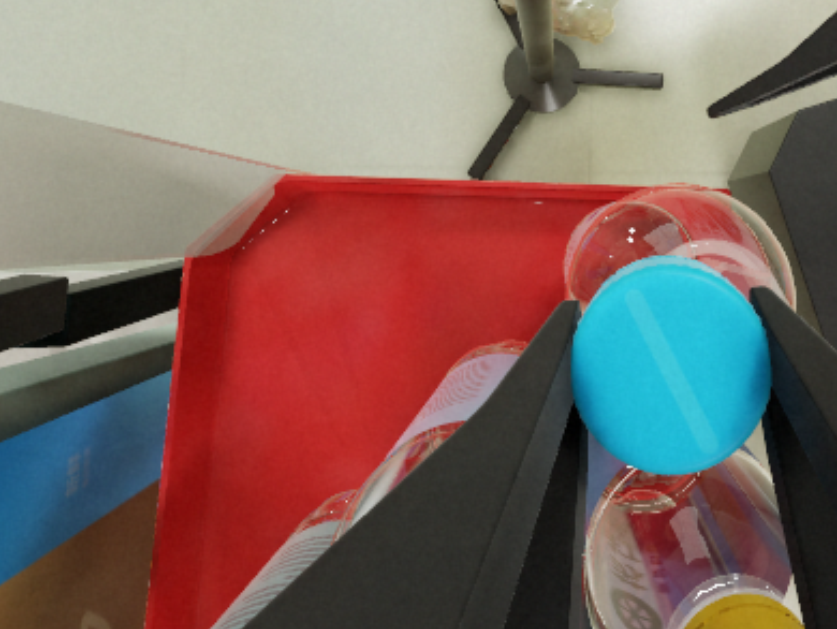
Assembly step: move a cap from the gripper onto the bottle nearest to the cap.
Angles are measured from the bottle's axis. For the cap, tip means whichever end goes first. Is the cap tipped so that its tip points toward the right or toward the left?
Its tip points toward the right.

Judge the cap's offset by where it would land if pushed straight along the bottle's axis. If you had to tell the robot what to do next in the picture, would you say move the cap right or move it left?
I'd say move it right.

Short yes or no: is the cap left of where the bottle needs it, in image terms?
Yes

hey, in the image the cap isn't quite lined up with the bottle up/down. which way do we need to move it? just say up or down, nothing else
up

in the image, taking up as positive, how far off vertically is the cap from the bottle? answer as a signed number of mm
-1.1 mm

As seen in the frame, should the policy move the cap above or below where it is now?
Above
